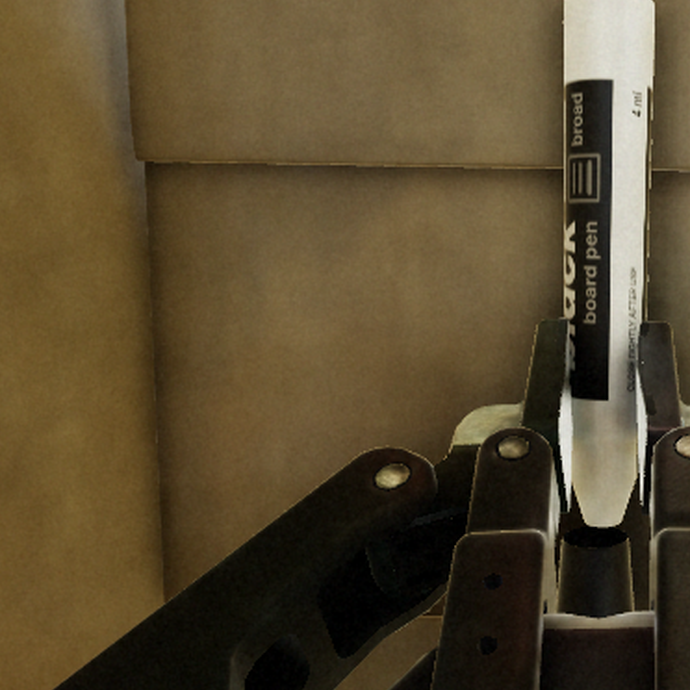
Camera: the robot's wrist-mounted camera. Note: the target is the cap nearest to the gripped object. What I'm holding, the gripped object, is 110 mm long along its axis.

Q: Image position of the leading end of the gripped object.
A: (603, 521)
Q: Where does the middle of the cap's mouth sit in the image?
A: (595, 538)
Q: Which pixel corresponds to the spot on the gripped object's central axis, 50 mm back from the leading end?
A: (605, 294)
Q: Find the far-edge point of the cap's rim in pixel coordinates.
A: (595, 527)
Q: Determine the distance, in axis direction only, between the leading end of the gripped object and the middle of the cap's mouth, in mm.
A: 5 mm
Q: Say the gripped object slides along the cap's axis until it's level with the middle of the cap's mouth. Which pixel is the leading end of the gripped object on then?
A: (602, 541)
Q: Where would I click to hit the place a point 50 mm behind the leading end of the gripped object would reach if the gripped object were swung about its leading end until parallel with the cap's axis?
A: (604, 294)
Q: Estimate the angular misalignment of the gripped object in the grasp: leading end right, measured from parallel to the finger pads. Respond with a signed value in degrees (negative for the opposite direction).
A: -1
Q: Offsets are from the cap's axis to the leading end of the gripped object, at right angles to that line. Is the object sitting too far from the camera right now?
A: No
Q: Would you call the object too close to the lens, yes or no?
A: Yes
